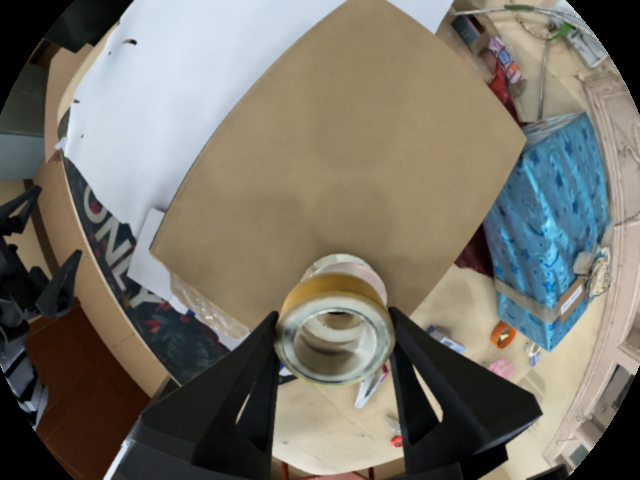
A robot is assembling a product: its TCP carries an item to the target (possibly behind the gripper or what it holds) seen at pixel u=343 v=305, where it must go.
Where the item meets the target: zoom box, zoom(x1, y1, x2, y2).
zoom(250, 200, 430, 380)
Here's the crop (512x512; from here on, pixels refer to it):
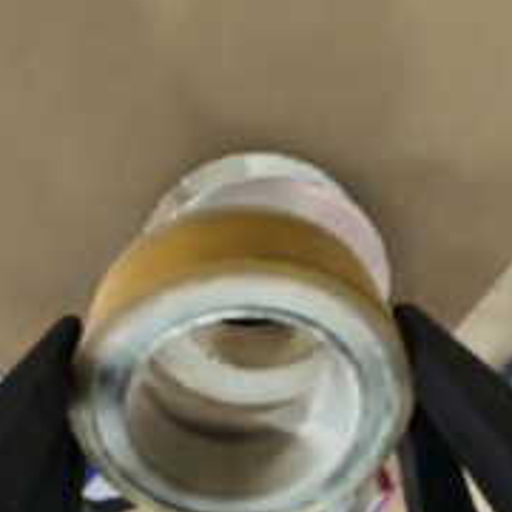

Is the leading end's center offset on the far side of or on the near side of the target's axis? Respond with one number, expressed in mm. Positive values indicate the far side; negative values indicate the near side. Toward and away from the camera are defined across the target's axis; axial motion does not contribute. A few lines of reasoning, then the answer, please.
Leading end at (237, 340), target at (265, 300)
Gap along the axis ≈ 20.9 mm
Pushed straight on, it lands at (227, 289)
Its miss has a component of 20.2 px to the near side
Scale that way ≈ 4.28 px/mm
Offset = 20.2 / 4.28 = 4.7 mm
=> -4.7

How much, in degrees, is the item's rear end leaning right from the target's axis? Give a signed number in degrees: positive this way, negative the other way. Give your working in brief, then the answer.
Leading end at (237, 340)
20 mm back along its center line: (241, 407)
If it were straight, that would be at (249, 406)
The difference has a component of 7.9 px left
At about 6.71 px/mm, that's 7.9 / 6.71 = 1.2 mm
Its rear end leans asin(1.2 / 20) = 3° that way, so its leading end points right
=> -3

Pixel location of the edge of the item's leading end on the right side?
(381, 307)

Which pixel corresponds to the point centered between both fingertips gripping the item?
(238, 339)

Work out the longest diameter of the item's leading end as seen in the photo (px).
291 px

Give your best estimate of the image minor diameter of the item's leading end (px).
248 px

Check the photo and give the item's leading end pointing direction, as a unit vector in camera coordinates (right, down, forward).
[0.02, -0.20, 0.98]

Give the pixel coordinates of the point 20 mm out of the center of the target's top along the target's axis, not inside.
(280, 350)

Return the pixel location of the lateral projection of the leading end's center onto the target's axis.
(281, 352)
